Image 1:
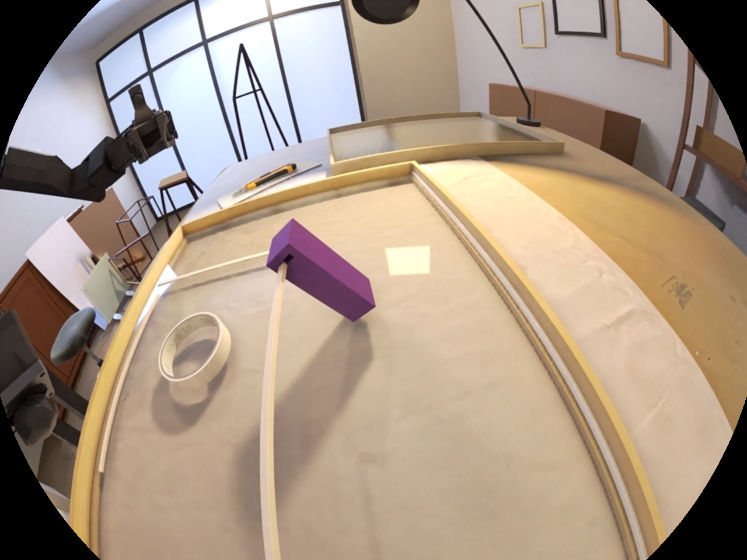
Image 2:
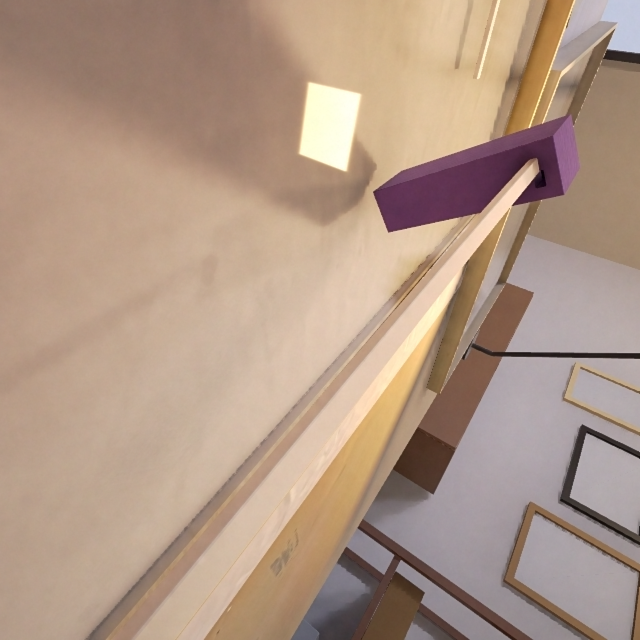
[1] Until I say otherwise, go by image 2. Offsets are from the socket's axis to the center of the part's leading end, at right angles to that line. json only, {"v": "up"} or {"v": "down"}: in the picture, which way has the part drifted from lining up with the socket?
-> {"v": "up"}
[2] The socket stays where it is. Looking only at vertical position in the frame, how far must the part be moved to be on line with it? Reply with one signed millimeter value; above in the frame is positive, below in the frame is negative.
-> -5 mm
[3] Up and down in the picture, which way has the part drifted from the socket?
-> Up
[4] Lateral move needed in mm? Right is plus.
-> 4 mm
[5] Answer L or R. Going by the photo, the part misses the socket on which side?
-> L
